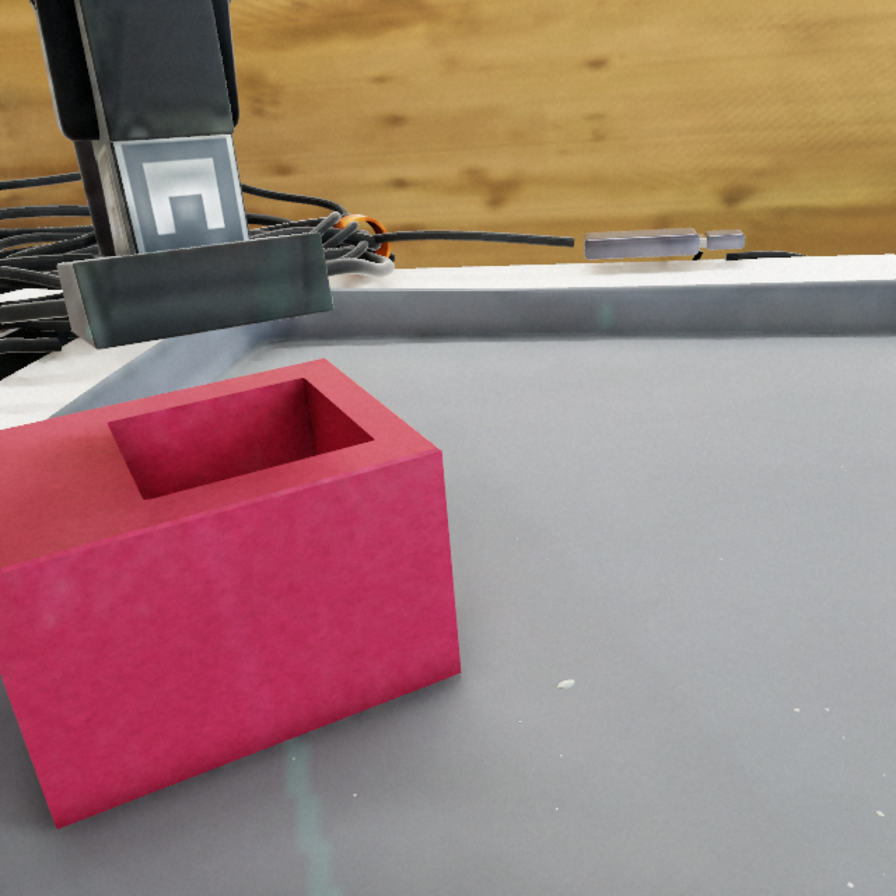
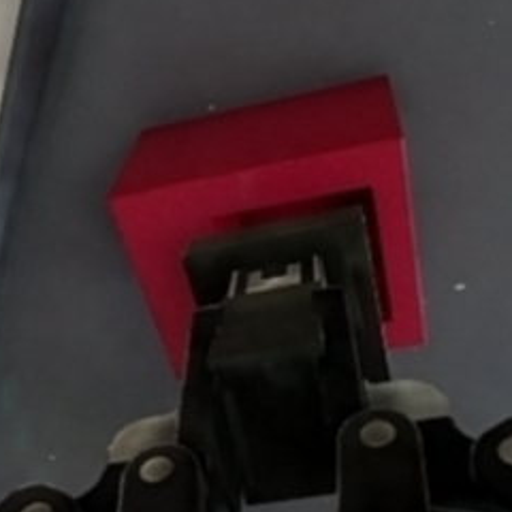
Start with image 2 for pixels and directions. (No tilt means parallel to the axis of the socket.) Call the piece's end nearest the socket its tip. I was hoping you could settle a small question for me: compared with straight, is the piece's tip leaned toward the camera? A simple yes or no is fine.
No
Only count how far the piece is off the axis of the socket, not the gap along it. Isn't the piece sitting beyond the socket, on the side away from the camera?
No
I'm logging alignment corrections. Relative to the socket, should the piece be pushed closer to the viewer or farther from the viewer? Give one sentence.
It should be pushed farther from the viewer.
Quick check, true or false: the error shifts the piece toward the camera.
True
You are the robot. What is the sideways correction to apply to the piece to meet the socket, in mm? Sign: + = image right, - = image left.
+3.3 mm
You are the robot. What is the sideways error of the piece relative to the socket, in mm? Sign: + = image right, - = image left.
-3.3 mm
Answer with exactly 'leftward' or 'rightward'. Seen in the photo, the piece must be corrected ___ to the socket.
rightward
